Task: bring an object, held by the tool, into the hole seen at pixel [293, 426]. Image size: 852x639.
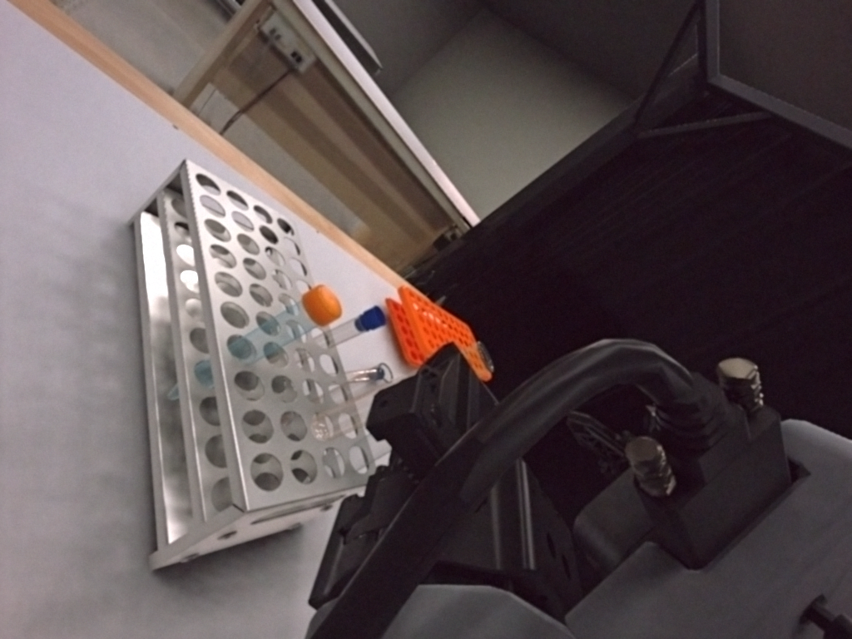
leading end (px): x=314, y=430
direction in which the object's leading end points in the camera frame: [-0.86, 0.42, 0.28]
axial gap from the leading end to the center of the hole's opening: 17 mm
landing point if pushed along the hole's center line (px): x=292, y=444

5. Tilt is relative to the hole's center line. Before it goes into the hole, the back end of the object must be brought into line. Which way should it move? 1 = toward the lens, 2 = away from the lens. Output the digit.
1

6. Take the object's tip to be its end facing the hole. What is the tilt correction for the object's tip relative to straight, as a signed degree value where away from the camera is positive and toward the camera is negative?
+2.1°

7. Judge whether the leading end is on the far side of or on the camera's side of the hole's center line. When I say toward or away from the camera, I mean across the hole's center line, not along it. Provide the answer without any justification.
camera's side

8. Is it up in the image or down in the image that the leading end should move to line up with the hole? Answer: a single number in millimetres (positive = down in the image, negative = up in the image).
-8

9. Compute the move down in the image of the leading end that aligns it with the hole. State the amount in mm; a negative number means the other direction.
-8

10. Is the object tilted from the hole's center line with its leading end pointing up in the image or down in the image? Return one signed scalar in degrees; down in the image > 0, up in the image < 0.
-7.3
